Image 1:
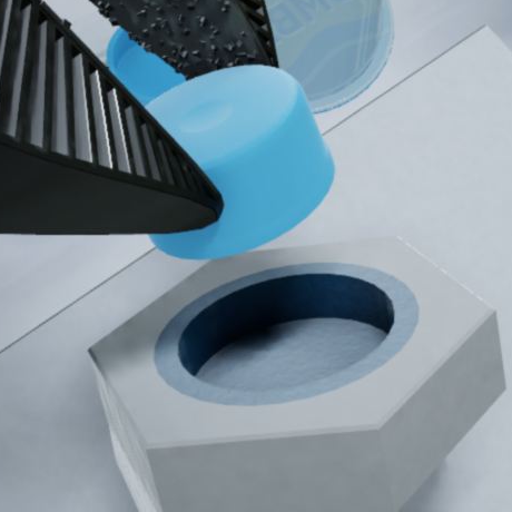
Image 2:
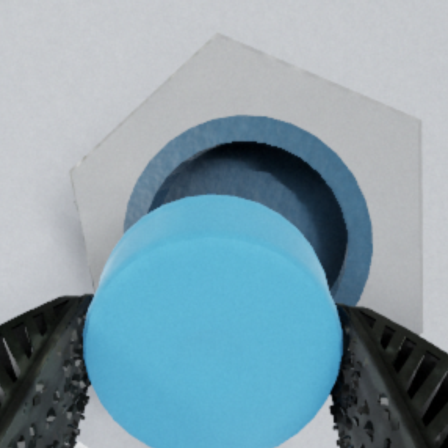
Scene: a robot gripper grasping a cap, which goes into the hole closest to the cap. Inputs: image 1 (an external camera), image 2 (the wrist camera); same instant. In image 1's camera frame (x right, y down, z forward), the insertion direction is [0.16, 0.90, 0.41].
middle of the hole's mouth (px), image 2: (241, 250)
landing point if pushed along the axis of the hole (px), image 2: (241, 266)
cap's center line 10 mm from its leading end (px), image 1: (219, 146)

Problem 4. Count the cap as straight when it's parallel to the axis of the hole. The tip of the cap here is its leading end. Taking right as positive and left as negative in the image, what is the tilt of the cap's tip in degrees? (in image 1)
9.6°

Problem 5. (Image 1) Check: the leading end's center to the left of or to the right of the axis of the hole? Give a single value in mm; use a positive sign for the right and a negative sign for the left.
-2.9

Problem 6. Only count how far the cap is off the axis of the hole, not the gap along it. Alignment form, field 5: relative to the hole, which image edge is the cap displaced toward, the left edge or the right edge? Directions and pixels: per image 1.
Left edge
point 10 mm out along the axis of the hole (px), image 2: (232, 262)
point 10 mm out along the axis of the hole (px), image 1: (275, 278)
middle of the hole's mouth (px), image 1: (286, 327)
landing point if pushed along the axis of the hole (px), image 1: (269, 328)
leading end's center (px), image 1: (240, 194)

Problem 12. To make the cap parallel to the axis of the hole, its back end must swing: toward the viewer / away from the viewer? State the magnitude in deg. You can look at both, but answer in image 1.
away, 8.6°
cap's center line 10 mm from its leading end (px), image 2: (211, 340)

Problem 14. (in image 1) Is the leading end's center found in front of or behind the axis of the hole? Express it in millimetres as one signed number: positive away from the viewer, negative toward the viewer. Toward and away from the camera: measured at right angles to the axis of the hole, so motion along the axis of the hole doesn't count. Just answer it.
+1.1

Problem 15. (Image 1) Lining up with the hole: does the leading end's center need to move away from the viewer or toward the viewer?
toward
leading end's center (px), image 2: (212, 309)

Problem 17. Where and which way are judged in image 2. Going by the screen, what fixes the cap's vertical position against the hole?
Bring it higher

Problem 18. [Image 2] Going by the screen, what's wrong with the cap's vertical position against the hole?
It's low
